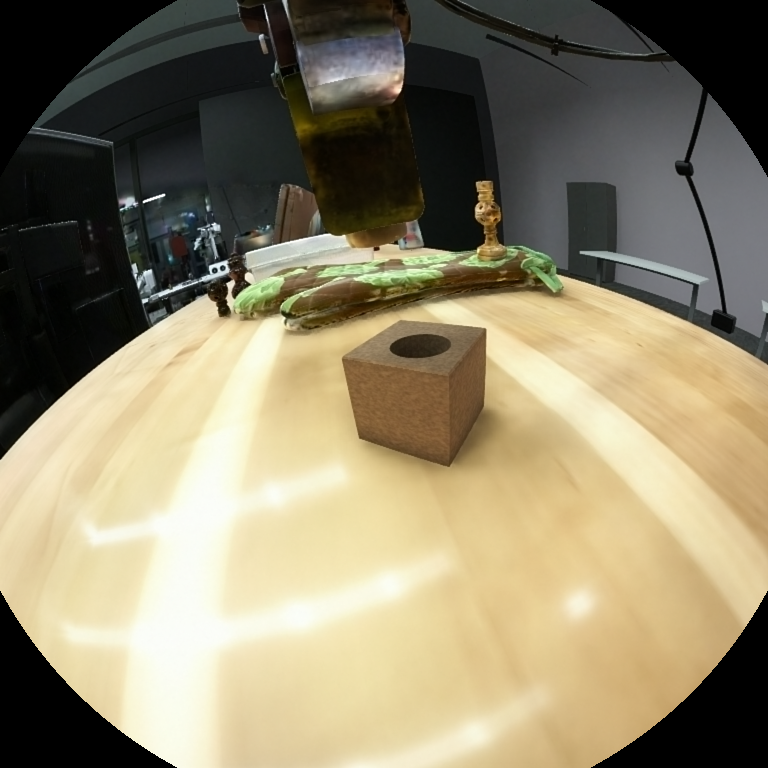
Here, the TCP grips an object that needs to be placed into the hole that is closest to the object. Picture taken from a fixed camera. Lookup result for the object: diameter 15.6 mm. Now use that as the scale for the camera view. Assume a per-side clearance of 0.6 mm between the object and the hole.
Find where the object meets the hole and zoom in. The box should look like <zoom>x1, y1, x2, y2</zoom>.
<zoom>290, 220, 470, 400</zoom>
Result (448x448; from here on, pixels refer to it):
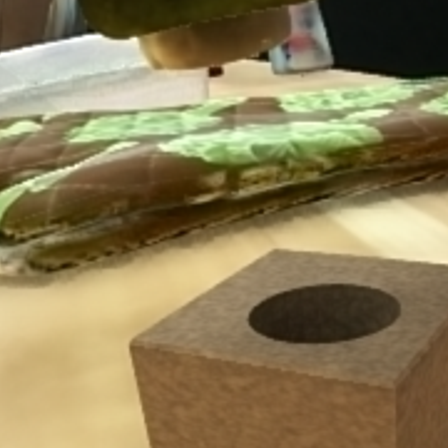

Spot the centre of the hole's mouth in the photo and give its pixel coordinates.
[324, 311]

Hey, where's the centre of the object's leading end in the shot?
[220, 53]

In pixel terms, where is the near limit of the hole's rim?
[331, 343]

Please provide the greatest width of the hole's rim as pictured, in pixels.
154

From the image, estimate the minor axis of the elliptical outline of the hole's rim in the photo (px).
59

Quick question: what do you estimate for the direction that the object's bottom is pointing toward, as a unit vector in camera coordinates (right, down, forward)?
[0.20, 0.73, 0.66]

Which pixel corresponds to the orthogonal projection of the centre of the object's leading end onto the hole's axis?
[298, 45]

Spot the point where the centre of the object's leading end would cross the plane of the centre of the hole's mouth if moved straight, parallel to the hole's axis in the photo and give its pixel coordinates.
[253, 307]

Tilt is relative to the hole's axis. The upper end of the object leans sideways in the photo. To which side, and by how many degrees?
Left, 4°

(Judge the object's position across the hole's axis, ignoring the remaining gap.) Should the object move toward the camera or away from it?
toward

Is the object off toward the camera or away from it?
away

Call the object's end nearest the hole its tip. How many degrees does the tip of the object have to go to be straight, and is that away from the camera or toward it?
13°, toward the camera

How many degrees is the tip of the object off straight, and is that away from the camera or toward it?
13°, away from the camera
